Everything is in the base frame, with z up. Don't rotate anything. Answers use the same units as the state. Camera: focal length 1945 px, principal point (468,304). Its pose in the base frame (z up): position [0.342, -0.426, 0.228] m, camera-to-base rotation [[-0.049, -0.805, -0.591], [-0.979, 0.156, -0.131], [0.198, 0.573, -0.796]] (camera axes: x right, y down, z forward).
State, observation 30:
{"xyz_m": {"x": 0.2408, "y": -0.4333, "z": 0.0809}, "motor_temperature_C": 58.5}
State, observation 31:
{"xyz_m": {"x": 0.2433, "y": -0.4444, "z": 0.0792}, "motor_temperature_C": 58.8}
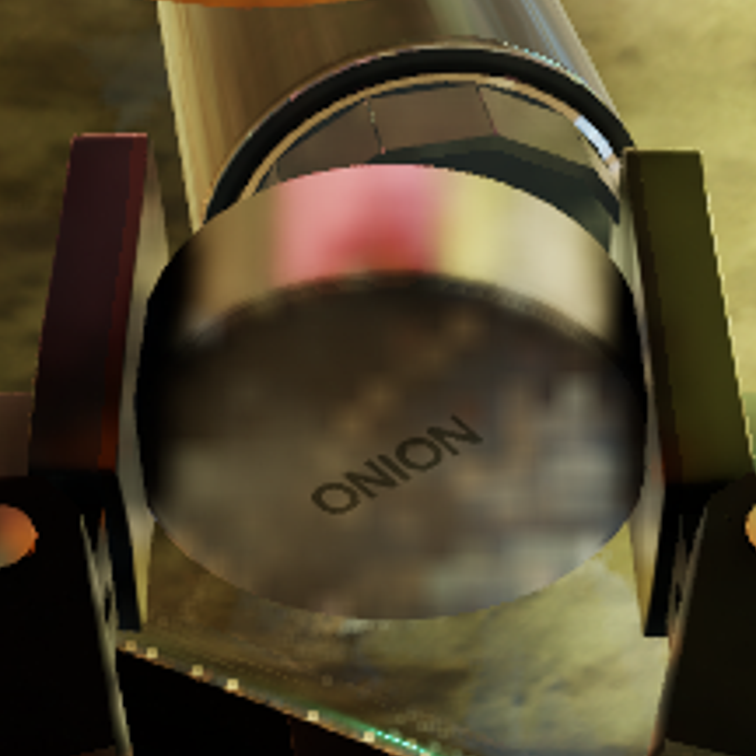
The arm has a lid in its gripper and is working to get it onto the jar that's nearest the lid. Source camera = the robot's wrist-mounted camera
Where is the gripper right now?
{"x": 0.2433, "y": -0.4444, "z": 0.0792}

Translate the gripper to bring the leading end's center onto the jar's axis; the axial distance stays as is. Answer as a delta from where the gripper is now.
{"x": -0.0005, "y": -0.0061, "z": 0.0000}

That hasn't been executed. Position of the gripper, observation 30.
{"x": 0.2408, "y": -0.4333, "z": 0.0809}

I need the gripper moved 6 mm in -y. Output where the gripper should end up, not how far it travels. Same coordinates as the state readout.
{"x": 0.2433, "y": -0.4504, "z": 0.0792}
